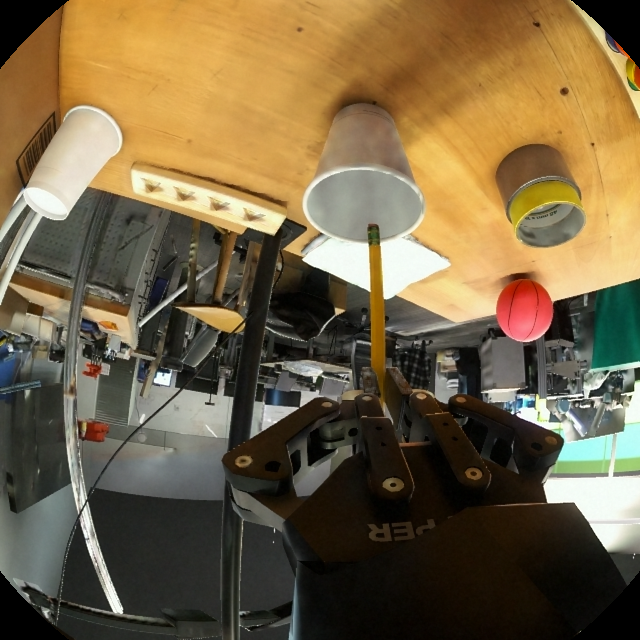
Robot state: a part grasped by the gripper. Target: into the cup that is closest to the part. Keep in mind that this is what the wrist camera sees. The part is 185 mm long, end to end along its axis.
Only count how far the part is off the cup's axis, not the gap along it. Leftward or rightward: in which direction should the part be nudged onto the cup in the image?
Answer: Leftward
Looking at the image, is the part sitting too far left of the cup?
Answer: No
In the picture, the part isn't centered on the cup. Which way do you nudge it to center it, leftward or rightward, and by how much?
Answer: Leftward, 6.7 mm
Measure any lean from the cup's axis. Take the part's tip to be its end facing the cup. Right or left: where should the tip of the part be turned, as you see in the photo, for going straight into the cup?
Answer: right
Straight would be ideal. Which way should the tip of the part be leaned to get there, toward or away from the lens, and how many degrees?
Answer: Away from the lens, 5.6°
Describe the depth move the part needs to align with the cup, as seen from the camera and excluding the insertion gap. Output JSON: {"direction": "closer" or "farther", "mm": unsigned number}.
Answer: {"direction": "closer", "mm": 3.4}
